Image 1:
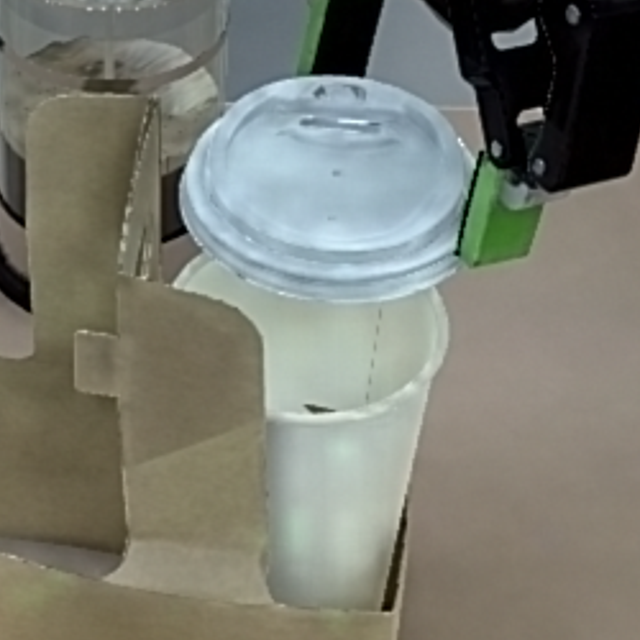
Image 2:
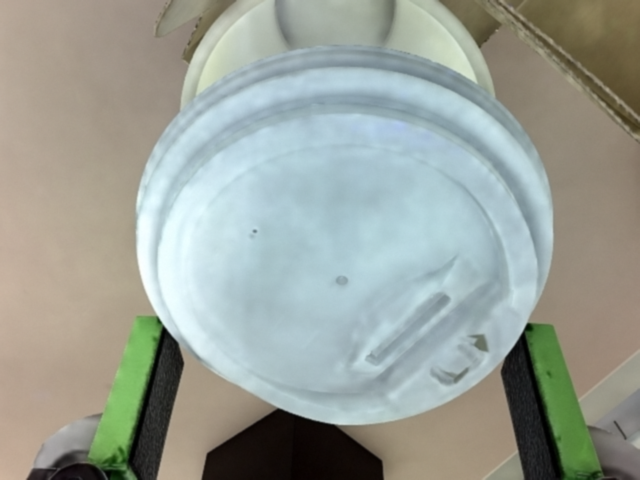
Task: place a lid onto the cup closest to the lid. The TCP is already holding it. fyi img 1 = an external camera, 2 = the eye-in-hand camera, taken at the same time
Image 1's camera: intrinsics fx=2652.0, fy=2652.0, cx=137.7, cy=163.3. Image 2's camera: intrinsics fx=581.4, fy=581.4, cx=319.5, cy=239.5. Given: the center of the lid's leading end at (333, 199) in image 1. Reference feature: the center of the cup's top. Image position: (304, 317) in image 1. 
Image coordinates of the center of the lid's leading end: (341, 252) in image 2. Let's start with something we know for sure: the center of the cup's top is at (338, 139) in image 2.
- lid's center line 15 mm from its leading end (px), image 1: (336, 161)
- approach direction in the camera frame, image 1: [-0.01, 0.77, 0.63]
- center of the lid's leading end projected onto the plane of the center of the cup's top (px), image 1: (325, 309)
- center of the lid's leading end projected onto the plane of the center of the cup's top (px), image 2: (339, 163)
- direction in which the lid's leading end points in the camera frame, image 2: [0.03, -0.56, 0.83]

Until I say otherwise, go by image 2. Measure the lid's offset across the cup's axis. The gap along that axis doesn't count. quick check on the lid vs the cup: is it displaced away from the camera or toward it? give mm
away from the camera, 8 mm

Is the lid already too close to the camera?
No
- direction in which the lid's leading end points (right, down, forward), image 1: [-0.02, 0.77, 0.64]
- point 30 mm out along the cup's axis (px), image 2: (340, 191)
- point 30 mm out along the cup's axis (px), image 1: (309, 244)
